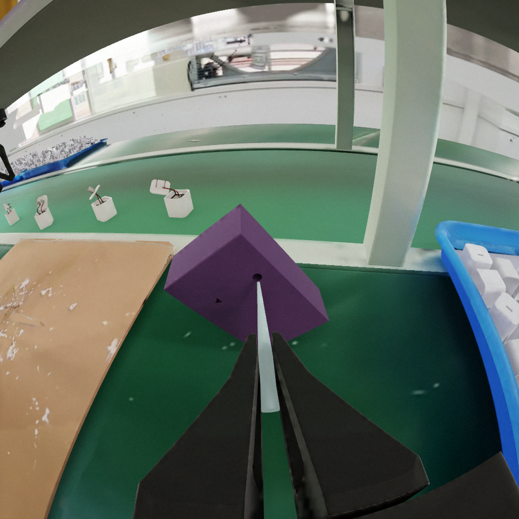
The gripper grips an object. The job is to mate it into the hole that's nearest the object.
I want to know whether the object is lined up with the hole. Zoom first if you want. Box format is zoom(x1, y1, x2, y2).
zoom(220, 250, 320, 350)
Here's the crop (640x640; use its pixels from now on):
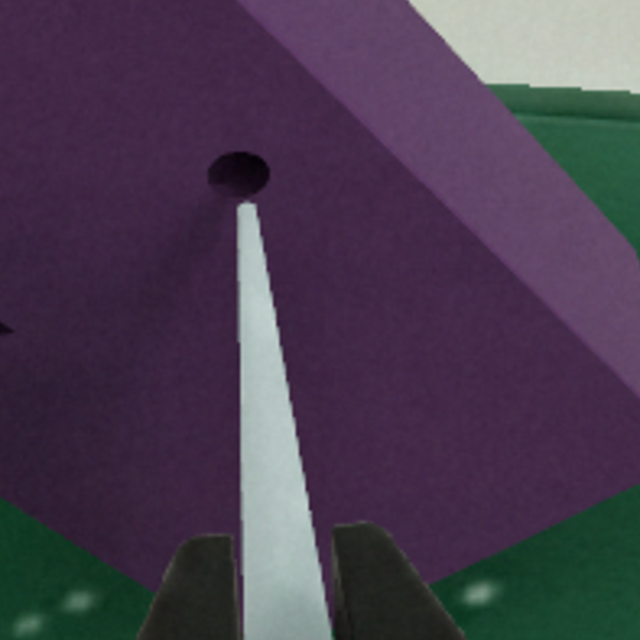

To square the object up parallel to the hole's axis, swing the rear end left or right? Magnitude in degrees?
0 deg

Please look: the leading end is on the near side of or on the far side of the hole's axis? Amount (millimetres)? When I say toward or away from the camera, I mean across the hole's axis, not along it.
Far side, 0.5 mm

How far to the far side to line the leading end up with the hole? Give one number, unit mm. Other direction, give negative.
-0.5

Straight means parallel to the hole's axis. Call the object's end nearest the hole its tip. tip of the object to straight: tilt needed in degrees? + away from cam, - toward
+7°

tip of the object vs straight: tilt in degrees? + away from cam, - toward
-7°

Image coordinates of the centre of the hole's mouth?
(238, 175)

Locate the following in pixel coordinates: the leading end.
(246, 208)

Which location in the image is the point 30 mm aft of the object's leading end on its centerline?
(278, 536)

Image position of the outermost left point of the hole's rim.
(206, 178)

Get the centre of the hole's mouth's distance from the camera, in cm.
13.7 cm

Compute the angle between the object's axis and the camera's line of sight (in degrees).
51 deg

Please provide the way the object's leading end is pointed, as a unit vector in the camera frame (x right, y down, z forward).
[-0.07, -0.71, 0.70]

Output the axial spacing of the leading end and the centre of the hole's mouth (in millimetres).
3.5 mm

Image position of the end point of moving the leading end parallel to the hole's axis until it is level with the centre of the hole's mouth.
(244, 178)
